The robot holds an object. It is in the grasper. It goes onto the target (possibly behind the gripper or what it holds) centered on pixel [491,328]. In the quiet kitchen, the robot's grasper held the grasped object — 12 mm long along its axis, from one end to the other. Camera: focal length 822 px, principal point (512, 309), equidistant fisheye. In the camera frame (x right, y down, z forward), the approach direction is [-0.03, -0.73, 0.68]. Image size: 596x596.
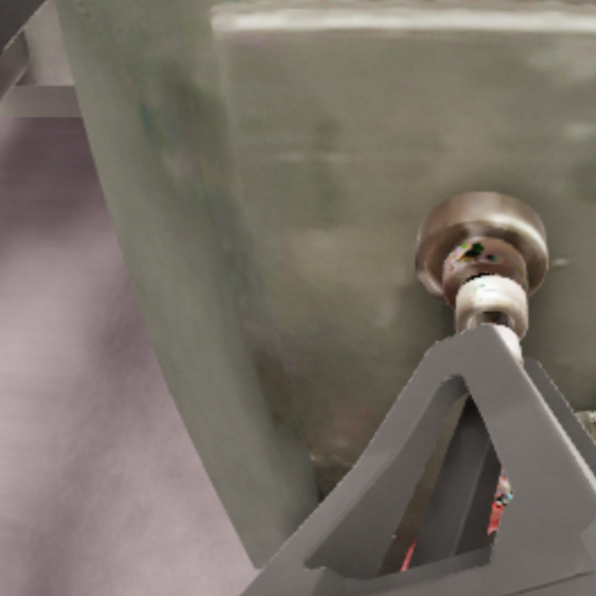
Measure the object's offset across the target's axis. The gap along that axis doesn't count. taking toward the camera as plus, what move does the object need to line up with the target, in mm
-2.9 mm

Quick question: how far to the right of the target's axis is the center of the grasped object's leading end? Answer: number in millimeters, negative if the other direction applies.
0.0

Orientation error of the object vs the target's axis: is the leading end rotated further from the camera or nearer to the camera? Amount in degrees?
further, 7°

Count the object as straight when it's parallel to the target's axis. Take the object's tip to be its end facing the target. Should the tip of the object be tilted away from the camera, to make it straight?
No

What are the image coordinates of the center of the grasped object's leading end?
(491, 342)

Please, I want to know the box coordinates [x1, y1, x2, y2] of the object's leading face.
[464, 322, 518, 362]

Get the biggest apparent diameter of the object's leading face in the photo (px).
54 px

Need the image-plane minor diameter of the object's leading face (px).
40 px

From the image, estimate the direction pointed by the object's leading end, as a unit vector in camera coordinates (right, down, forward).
[-0.08, -0.64, 0.76]

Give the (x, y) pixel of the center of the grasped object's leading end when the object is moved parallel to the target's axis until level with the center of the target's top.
(491, 319)

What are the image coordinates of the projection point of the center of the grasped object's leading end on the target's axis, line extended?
(491, 351)
